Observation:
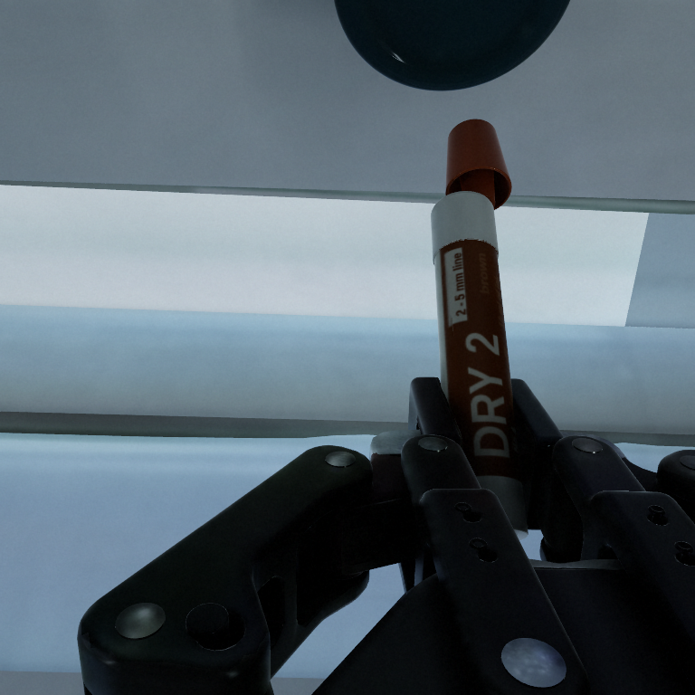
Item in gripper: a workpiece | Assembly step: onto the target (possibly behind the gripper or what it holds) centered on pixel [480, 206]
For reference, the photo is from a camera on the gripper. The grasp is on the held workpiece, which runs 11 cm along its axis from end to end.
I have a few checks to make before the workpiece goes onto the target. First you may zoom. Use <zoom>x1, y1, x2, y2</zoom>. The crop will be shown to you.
<zoom>360, 160, 510, 310</zoom>
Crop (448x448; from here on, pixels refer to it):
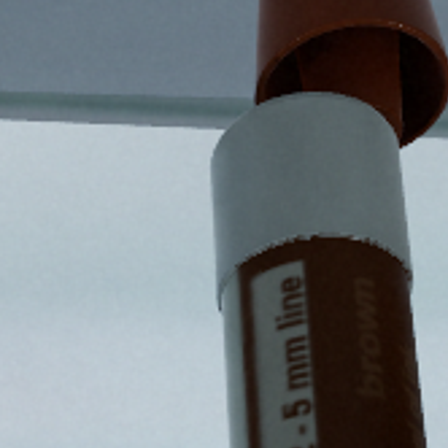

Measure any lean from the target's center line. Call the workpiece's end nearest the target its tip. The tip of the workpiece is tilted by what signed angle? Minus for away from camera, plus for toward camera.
+4°

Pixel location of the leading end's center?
(303, 151)

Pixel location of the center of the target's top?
(358, 137)

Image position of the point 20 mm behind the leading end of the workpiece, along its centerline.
(318, 323)

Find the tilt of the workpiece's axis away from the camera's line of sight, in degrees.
50

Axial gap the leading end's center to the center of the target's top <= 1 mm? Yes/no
yes

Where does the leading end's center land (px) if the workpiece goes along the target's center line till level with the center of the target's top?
(302, 144)

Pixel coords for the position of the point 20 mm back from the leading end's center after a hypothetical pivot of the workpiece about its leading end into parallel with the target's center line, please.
(320, 314)

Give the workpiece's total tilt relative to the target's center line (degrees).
4
